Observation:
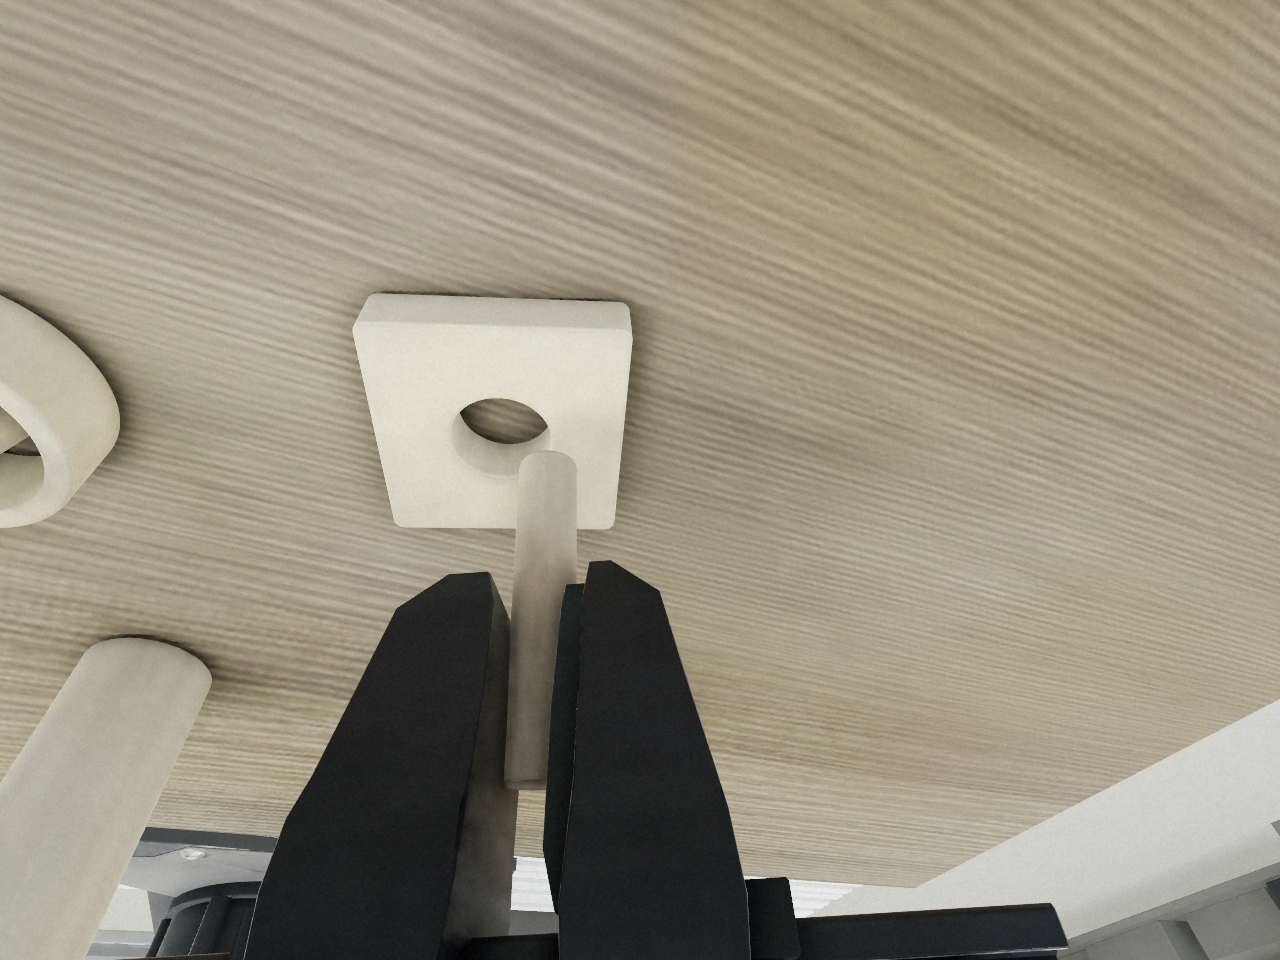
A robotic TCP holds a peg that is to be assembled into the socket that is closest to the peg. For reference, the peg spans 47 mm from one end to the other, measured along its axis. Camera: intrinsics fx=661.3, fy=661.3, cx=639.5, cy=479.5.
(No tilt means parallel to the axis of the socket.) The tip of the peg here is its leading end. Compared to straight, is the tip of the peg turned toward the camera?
Yes
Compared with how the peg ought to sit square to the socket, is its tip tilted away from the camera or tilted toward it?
Toward it
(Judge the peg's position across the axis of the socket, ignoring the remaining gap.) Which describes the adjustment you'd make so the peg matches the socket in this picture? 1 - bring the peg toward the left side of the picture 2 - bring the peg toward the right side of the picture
1
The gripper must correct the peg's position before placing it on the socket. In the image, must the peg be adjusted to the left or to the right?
To the left
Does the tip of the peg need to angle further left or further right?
Further right
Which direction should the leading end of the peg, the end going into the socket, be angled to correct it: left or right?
right
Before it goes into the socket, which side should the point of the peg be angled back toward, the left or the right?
It should be angled back toward the right.
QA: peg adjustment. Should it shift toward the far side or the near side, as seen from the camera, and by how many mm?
Far side, 6.8 mm
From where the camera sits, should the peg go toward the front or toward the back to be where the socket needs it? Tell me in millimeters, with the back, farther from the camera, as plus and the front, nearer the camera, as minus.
+6.8 mm
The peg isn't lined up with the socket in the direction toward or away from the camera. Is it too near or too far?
Too near
